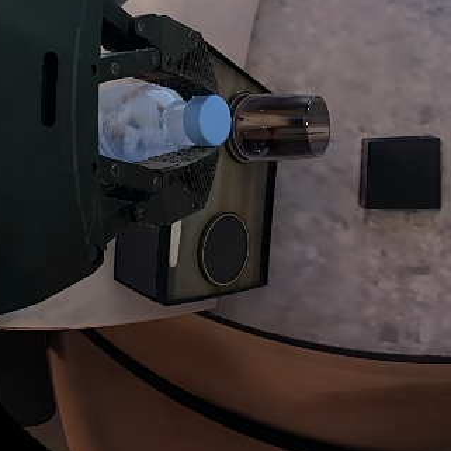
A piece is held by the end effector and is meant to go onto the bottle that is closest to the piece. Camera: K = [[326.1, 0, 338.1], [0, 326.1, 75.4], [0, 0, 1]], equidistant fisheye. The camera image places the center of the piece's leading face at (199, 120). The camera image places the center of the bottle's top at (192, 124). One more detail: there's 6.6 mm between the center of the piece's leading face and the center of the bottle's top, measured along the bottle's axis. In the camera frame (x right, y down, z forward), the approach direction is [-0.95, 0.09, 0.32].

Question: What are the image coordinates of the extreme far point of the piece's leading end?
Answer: (215, 120)
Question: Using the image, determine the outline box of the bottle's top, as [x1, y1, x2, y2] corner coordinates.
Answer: [177, 104, 205, 145]
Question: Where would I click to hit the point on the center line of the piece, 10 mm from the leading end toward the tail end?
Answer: (211, 120)
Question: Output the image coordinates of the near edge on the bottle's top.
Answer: (177, 124)
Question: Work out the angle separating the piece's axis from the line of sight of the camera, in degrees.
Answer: 47
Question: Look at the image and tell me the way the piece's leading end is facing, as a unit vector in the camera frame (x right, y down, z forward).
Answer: [-0.95, 0.08, 0.31]
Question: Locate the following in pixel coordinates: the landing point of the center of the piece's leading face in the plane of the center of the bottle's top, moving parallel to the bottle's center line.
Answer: (192, 120)
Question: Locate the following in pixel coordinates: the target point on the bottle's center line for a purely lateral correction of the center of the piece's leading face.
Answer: (199, 124)
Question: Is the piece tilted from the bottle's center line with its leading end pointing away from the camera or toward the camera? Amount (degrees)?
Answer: 0 deg
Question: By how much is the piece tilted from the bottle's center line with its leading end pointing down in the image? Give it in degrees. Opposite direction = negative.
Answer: 0
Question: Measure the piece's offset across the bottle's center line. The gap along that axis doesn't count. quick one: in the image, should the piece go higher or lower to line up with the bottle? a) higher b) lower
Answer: b
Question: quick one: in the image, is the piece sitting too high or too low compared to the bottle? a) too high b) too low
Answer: a
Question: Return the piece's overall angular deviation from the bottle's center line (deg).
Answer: 0
